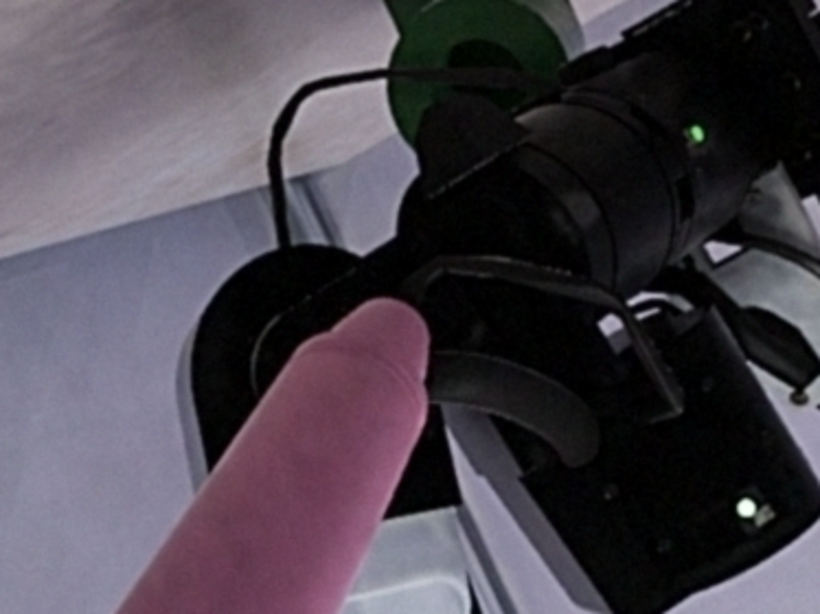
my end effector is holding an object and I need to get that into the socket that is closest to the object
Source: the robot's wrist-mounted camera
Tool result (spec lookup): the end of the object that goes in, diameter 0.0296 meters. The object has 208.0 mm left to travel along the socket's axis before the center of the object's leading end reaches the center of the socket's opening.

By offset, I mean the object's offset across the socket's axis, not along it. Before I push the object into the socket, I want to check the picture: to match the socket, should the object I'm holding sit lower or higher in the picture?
higher
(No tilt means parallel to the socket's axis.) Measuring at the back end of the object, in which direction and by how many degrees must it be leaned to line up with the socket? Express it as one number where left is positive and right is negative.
-4°
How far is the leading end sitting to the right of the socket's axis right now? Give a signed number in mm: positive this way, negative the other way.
11.6
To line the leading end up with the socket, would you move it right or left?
Left
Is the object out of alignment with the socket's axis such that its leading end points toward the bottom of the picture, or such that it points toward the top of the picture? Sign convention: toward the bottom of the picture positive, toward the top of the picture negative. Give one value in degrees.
-9
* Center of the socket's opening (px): (477, 88)
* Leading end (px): (391, 331)
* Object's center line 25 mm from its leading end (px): (358, 391)
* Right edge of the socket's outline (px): (526, 90)
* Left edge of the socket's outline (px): (429, 86)
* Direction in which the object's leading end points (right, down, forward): [0.27, -0.52, 0.82]
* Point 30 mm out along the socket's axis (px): (464, 107)
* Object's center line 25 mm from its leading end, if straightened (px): (366, 374)
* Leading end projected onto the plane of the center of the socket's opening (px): (511, 118)
